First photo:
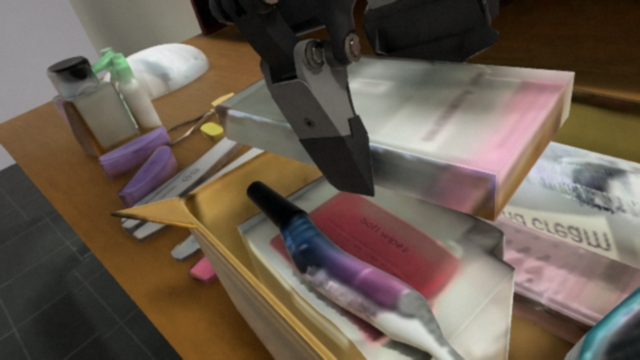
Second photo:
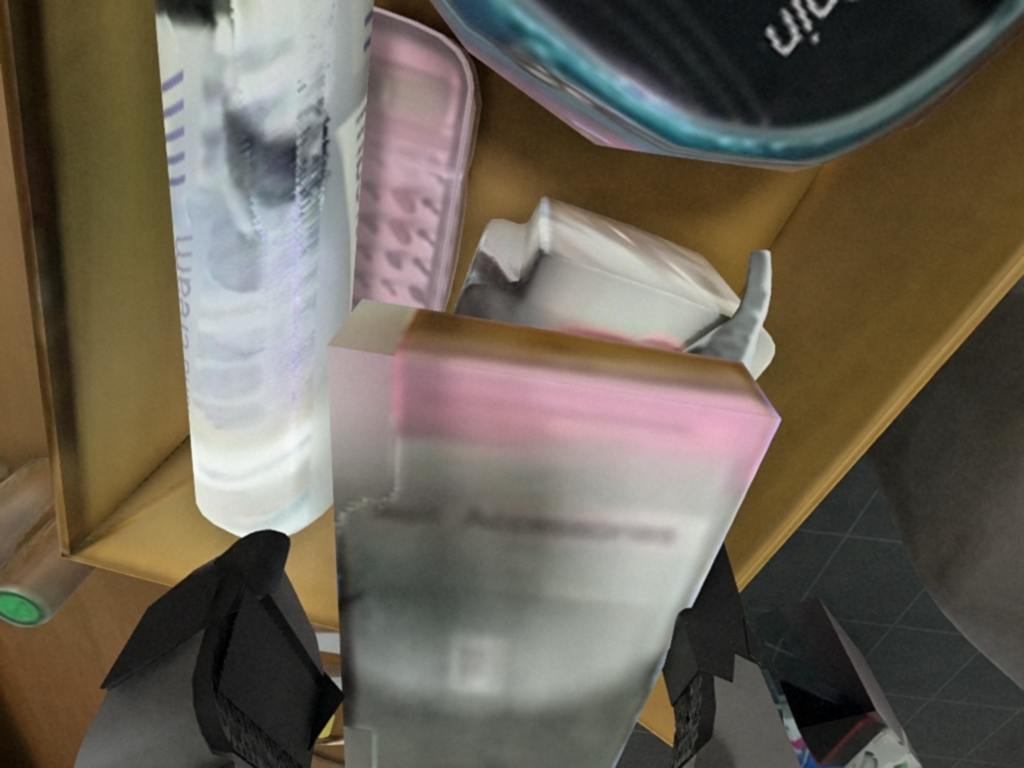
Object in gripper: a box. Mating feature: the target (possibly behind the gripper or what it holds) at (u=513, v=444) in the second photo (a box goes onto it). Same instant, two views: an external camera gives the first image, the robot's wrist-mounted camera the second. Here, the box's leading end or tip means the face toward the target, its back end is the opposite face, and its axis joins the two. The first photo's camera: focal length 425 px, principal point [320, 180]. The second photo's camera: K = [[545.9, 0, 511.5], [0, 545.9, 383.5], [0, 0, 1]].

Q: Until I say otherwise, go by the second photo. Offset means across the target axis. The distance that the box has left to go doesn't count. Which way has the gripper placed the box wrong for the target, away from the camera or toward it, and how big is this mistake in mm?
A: Toward the camera, 4 mm.
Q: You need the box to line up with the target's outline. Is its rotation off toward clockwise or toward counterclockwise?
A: It's off toward counterclockwise.
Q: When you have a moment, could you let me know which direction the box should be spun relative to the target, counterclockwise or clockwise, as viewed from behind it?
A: Clockwise
